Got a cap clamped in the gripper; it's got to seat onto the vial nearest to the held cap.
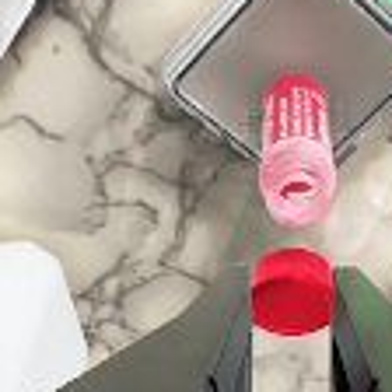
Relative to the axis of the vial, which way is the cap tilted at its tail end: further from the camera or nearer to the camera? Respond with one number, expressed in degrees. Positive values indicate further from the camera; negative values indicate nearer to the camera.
14

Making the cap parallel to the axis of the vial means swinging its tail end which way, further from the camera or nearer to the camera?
nearer

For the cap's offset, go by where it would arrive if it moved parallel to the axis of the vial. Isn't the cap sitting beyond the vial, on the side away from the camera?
No

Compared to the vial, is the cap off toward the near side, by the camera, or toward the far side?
Toward the near side, 3.4 mm.

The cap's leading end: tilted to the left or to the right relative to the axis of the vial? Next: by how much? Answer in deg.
0°
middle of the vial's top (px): (297, 199)
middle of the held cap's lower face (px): (291, 273)
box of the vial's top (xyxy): [265, 170, 330, 227]
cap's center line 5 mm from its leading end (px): (291, 293)
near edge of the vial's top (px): (297, 170)
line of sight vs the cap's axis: 49°
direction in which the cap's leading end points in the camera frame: [0.01, -0.76, 0.65]
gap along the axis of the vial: 0.0353 m
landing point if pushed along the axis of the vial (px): (291, 187)
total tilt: 14°
